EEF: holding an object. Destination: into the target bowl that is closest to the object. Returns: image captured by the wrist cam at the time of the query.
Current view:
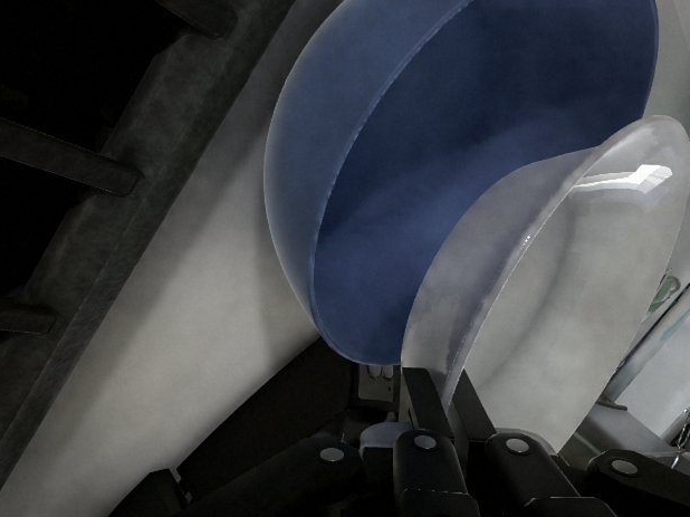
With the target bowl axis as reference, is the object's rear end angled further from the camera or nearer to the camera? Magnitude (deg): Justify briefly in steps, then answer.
Leading end at [486, 291]
30 mm back along its center line: [566, 333]
If it were straight, that would be at [556, 347]
The difference has a component of 0.3 px further from the camera
At about 1.03 px/mm, that's 0.3 / 1.03 = 0.3 mm
Its rear end leans asin(0.3 / 30) = 1° that way, so its leading end points nearer to the camera
So: Further, 1°
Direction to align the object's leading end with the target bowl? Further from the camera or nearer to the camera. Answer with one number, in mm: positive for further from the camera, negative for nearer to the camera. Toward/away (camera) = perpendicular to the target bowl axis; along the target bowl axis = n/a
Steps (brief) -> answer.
Leading end at [486, 291], target bowl at [496, 192]
Gap along the axis ≈ 28.3 mm
Pushed straight in, it lands at [429, 245]
Its miss has a component of 20.2 px nearer to the camera
Scale that way ≈ 1.36 px/mm
Offset = 20.2 / 1.36 = 14.9 mm
So: +14.9
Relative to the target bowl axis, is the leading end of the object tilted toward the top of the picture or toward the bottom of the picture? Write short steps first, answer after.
Leading end at [486, 291]
30 mm back along its center line: [566, 333]
If it were straight, that would be at [556, 347]
The difference has a component of 17.4 px toward the top of the picture
At about 3.26 px/mm, that's 17.4 / 3.26 = 5.3 mm
Its rear end leans asin(5.3 / 30) = 10° that way, so its leading end points toward the bottom of the picture
So: Down
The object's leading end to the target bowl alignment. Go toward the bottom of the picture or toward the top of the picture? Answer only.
Up
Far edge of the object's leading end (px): [527, 313]
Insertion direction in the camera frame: [-0.58, -0.56, 0.59]
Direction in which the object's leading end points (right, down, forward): [-0.68, -0.42, 0.60]
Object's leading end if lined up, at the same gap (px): [556, 232]
